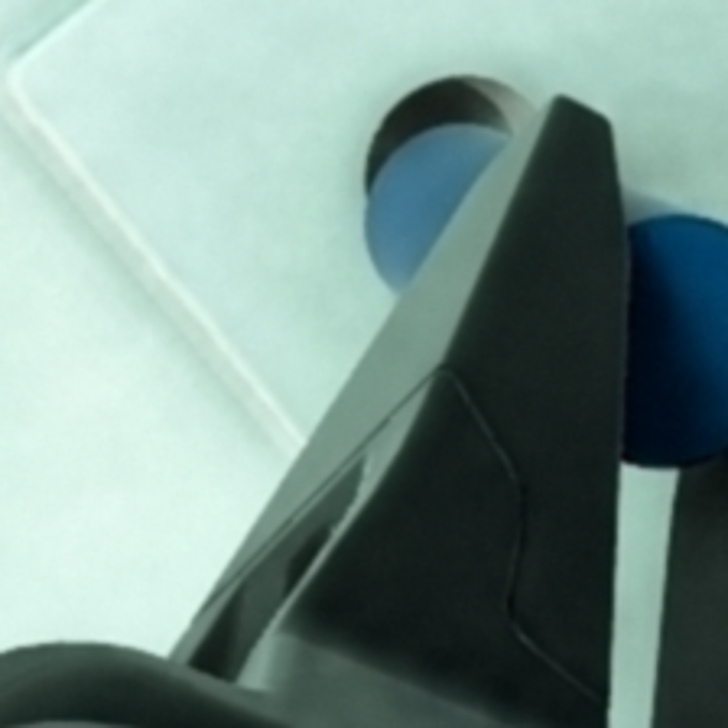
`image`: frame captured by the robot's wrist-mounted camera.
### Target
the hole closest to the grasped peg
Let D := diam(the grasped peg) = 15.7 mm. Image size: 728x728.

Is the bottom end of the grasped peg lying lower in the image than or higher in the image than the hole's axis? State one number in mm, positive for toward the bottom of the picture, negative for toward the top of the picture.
3.2
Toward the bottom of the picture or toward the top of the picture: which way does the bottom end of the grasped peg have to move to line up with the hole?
Up
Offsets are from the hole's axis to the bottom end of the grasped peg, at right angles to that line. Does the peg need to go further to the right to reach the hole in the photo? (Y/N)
Y
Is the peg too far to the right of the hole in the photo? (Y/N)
N
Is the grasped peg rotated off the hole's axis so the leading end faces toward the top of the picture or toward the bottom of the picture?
Up
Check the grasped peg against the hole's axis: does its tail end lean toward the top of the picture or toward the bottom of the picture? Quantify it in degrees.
5.3° down
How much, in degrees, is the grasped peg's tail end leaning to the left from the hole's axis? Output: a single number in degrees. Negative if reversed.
-2.7
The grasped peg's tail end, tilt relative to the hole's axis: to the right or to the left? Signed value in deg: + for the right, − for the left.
2.7
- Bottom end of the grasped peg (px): [456, 219]
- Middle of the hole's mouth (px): [465, 177]
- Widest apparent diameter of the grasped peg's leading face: 194 px
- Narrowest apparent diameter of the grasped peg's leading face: 182 px
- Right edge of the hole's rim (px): [563, 176]
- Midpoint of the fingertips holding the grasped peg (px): [640, 204]
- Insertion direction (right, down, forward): [-0.23, 0.04, 0.97]
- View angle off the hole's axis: 13.7°
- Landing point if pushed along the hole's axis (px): [444, 215]
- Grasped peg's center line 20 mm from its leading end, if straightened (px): [519, 236]
